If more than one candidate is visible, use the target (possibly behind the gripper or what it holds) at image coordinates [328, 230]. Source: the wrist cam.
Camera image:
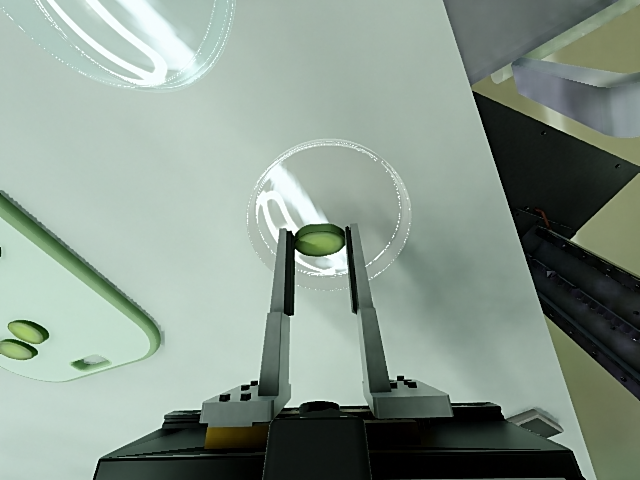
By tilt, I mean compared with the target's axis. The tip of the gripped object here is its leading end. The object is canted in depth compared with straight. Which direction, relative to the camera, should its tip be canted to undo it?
Away from the camera

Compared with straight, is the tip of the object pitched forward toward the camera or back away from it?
The tip is pitched forward toward the camera.

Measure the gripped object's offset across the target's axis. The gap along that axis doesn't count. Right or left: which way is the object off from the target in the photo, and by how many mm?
Left, 5.6 mm
